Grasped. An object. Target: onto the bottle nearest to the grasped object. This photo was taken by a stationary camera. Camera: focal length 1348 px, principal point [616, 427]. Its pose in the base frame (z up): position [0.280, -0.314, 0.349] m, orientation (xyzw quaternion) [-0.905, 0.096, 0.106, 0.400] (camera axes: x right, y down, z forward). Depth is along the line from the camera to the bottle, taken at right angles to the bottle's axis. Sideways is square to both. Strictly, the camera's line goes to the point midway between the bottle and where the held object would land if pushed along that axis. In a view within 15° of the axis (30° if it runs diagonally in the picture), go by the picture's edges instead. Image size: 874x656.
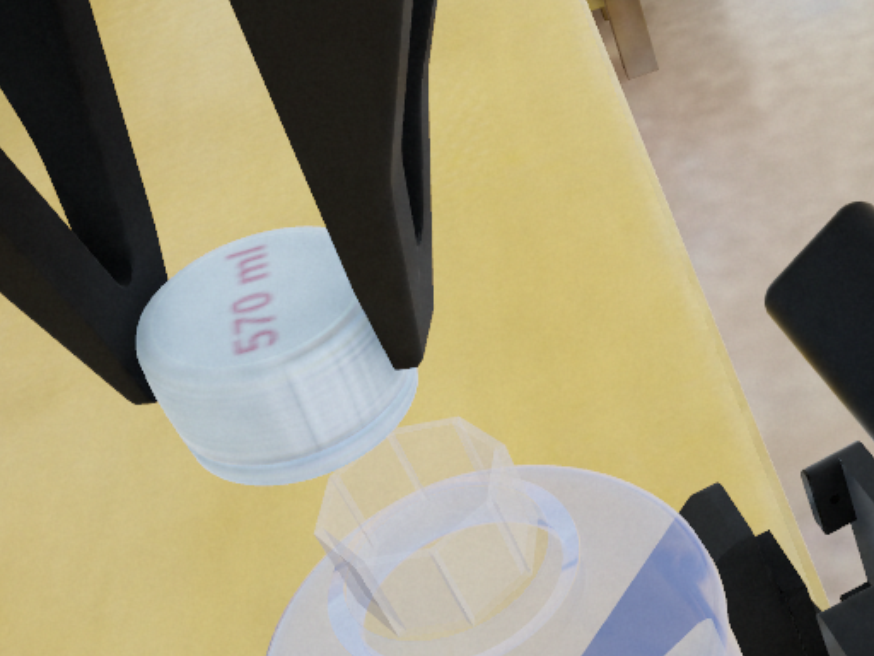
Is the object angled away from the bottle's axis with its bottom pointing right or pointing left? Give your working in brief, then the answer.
Bottom at [304, 403]
10 mm back along its center line: [279, 347]
If it were straight, that would be at [272, 348]
The difference has a component of 7.3 px right
At about 7.78 px/mm, that's 7.3 / 7.78 = 0.9 mm
Its upper end leans asin(0.9 / 10) = 5° that way, so its bottom points left
So: Left

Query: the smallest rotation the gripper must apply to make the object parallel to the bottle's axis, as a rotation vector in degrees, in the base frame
[0, -6, 0]

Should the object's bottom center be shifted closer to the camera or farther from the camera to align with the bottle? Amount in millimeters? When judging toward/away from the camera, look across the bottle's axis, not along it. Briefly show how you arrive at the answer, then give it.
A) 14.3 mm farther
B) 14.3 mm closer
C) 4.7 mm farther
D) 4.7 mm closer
Bottom at [304, 403], bottle at [409, 488]
Gap along the axis ≈ 10.2 mm
Pushed straight on, it lands at [335, 455]
Its miss has a component of 64.8 px farther from the camera
Scale that way ≈ 4.53 px/mm
Offset = 64.8 / 4.53 = 14.3 mm
So: B

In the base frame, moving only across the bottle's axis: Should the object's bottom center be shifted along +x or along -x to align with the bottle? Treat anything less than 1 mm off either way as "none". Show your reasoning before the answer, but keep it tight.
Move right ≈ 6.5 mm, along [0.93, 0.37, 0.00]
Move farther from the camera ≈ -14.3 mm, along [-0.37, 0.93, 0.00]
x: 6.5 × 0.93 + -14.3 × -0.37 = 11.3 mm
So: +x

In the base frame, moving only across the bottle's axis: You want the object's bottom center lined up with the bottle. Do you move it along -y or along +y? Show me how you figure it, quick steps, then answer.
Move right ≈ 6.5 mm, along [0.93, 0.37, 0.00]
Move farther from the camera ≈ -14.3 mm, along [-0.37, 0.93, 0.00]
y: 6.5 × 0.37 + -14.3 × 0.93 = -10.9 mm
So: -y

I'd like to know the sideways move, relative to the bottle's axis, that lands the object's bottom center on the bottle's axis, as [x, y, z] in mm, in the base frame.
[11.4, -10.8, 0.0]

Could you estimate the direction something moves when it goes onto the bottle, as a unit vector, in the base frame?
[0.00, 0.00, -1.00]

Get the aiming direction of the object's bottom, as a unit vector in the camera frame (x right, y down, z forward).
[0.17, 0.72, 0.67]
